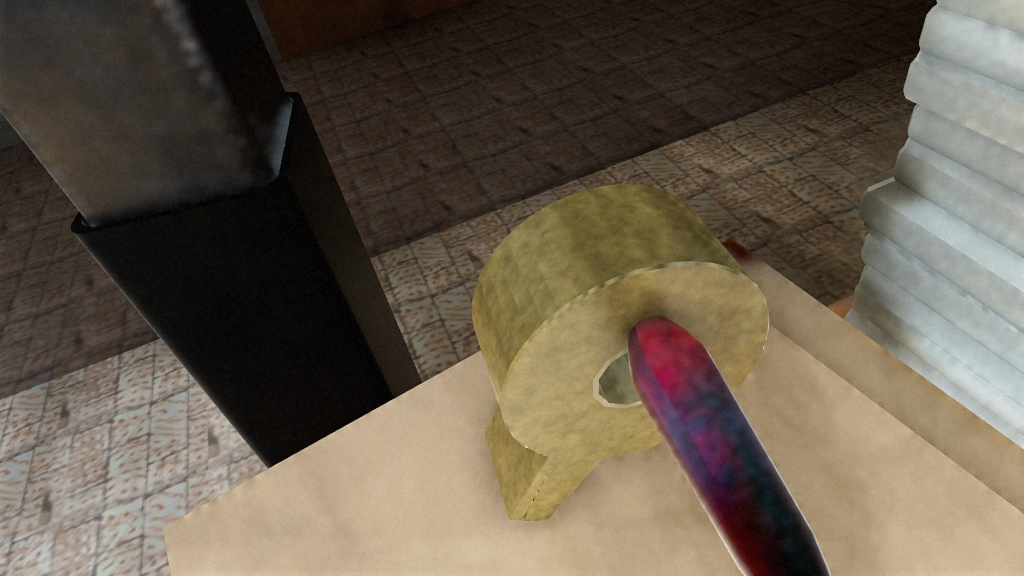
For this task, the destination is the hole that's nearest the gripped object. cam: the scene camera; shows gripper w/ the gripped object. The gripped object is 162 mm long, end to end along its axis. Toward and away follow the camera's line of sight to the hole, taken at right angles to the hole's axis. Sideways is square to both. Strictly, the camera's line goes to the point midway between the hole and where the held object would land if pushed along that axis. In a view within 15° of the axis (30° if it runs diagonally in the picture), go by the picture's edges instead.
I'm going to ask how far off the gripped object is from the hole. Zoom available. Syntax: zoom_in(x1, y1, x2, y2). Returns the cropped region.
zoom_in(430, 26, 980, 576)
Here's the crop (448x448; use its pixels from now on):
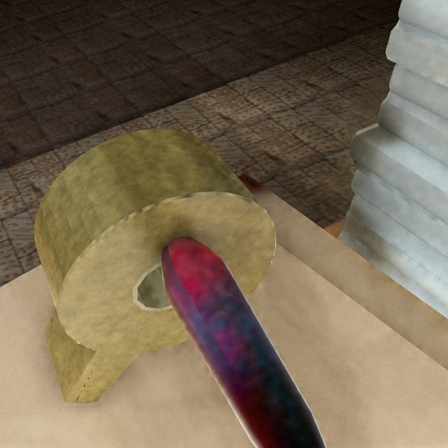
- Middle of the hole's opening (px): (170, 284)
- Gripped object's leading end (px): (178, 249)
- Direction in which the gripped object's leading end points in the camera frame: [-0.26, -0.65, 0.71]
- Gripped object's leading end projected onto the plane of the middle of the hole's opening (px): (176, 246)
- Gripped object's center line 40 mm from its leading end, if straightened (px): (258, 382)

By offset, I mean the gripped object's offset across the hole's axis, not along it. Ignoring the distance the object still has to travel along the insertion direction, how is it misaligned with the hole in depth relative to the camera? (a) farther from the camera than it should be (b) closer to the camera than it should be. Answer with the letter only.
b

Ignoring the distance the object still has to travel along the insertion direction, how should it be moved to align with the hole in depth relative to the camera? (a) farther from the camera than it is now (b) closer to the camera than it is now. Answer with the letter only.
a

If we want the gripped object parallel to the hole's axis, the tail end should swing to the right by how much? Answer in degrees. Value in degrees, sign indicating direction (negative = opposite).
1
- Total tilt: 1°
